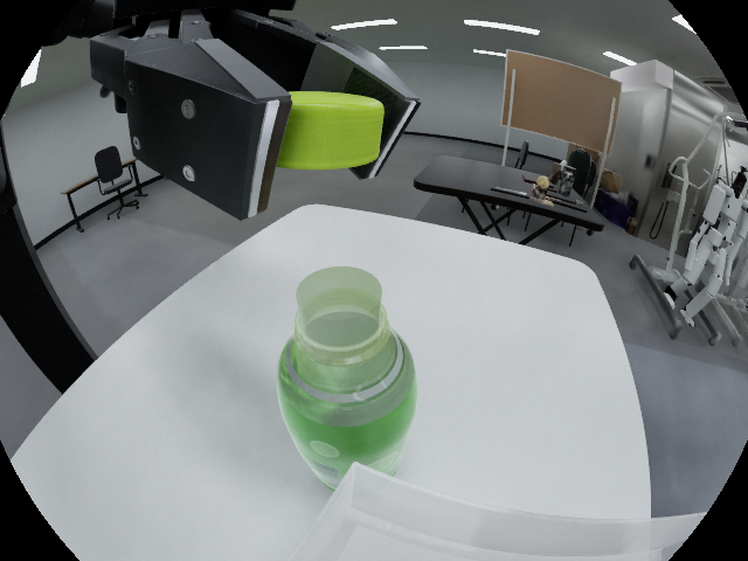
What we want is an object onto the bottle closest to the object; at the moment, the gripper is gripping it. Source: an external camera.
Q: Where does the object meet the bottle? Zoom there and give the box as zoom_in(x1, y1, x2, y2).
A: zoom_in(130, 60, 490, 420)
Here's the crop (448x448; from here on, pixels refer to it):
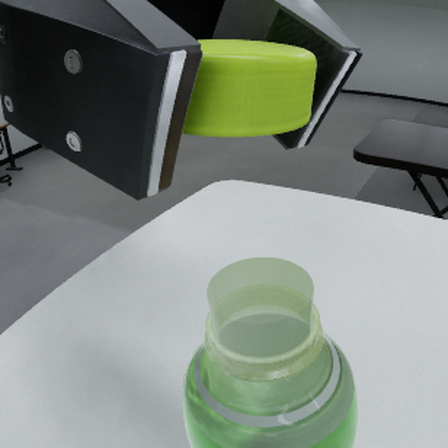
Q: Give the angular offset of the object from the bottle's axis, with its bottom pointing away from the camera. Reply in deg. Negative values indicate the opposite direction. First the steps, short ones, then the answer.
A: If it were straight, the object would be seen about 82° from end-on
It's seen about 74° from end-on
Its upper end leans 82 - 74 = 8° closer to the camera, so its bottom points farther from the camera
=> 8
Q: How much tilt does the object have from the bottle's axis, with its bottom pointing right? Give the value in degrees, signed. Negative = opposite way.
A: -5
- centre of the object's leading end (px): (229, 109)
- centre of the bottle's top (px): (260, 286)
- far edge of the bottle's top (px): (256, 257)
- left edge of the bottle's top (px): (206, 291)
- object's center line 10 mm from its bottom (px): (232, 57)
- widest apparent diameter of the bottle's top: 108 px
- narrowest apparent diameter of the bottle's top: 67 px
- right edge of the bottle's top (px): (313, 281)
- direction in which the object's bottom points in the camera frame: [-0.13, 0.73, 0.67]
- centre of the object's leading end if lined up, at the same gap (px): (251, 108)
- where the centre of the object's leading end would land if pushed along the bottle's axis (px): (242, 286)
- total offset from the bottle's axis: 4.1 mm
